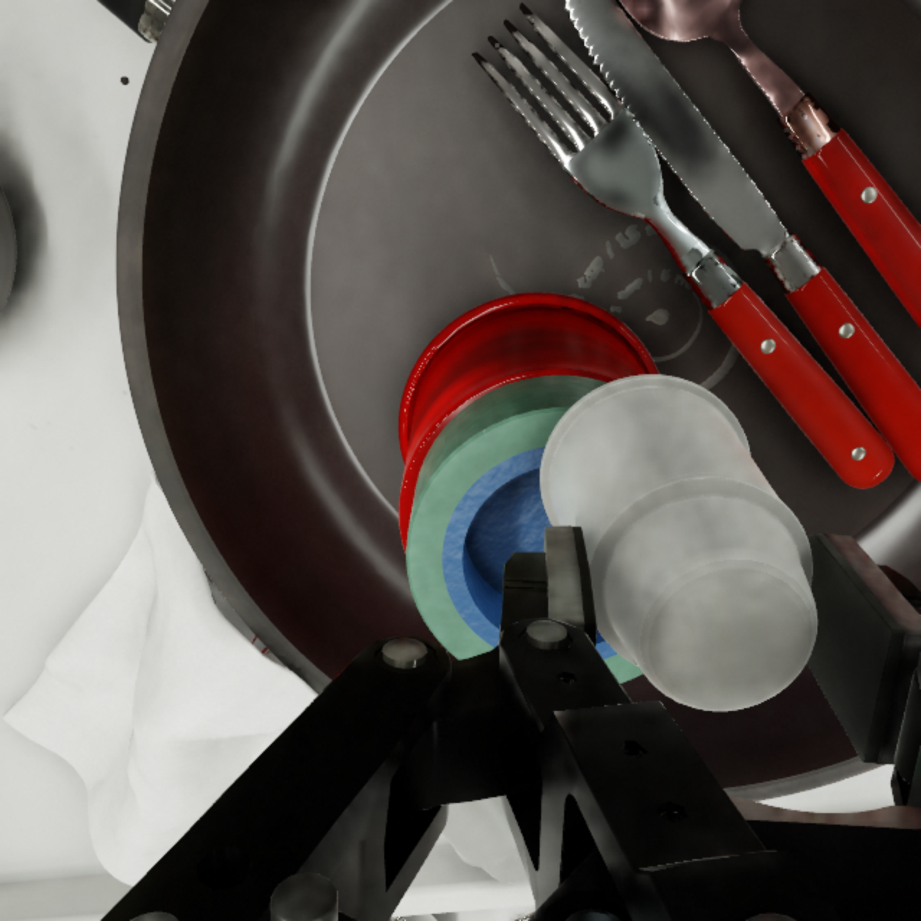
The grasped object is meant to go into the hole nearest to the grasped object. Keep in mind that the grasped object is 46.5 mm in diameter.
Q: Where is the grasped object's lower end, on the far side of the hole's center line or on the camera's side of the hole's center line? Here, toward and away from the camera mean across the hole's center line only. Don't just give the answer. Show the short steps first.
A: Leading end at [643, 474], hole at [565, 560]
Gap along the axis ≈ 1.1 mm
Pushed straight in, it lands at [642, 472]
Its miss has a component of 60.7 px towards the camera
Scale that way ≈ 3.98 px/mm
Offset = 60.7 / 3.98 = 15.3 mm
Final answer: camera's side
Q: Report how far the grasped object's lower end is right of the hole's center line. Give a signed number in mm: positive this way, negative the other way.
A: 22.9
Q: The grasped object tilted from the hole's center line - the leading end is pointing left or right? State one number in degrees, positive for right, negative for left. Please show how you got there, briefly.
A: Leading end at [643, 474]
50 mm back along its center line: [697, 579]
If it were straight, that would be at [693, 579]
The difference has a component of 4.0 px right
At about 5.92 px/mm, that's 4.0 / 5.92 = 0.7 mm
Its rear end leans asin(0.7 / 50) = 1° that way, so its leading end points left
Final answer: -1
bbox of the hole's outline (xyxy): [462, 464, 667, 649]
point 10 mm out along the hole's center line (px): [569, 580]
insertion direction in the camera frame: [0.02, -0.35, 0.94]
